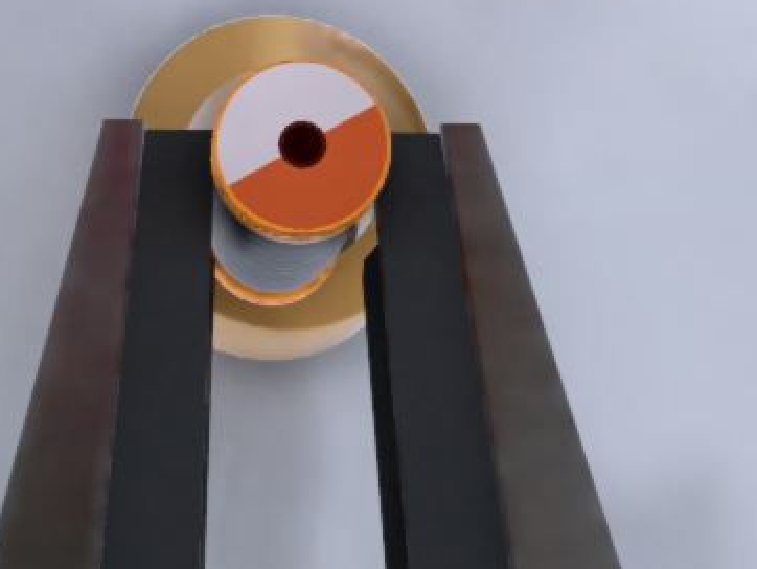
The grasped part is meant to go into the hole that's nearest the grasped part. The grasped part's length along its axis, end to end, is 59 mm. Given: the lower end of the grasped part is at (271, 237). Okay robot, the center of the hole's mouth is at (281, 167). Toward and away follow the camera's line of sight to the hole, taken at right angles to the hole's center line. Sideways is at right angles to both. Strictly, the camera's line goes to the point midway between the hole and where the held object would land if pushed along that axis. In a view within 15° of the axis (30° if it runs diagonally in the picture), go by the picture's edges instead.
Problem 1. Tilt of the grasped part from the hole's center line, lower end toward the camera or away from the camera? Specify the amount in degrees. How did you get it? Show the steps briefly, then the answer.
Lower end at (271, 237)
50 mm back along its center line: (296, 161)
If it were straight, that would be at (325, 115)
The difference has a component of 51.8 px toward the camera
At about 9.25 px/mm, that's 51.8 / 9.25 = 5.6 mm
Its rear end leans asin(5.6 / 50) = 6° that way, so its lower end points away from the camera
So: away, 6°

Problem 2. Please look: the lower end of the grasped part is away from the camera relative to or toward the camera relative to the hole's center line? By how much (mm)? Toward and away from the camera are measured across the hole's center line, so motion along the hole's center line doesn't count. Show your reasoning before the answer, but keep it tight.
Lower end at (271, 237), hole at (281, 167)
Gap along the axis ≈ 10.2 mm
Pushed straight in, it lands at (263, 255)
Its miss has a component of 88.6 px toward the camera
Scale that way ≈ 7.13 px/mm
Offset = 88.6 / 7.13 = 12.4 mm
So: toward, 12.4 mm

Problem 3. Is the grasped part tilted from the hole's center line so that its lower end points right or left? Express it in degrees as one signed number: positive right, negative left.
+1

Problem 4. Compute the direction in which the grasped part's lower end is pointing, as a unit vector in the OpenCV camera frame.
[-0.10, 0.28, 0.96]

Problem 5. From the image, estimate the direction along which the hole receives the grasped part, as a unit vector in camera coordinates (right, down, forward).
[-0.16, 0.37, 0.92]

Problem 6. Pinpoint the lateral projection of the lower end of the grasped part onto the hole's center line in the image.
(290, 145)
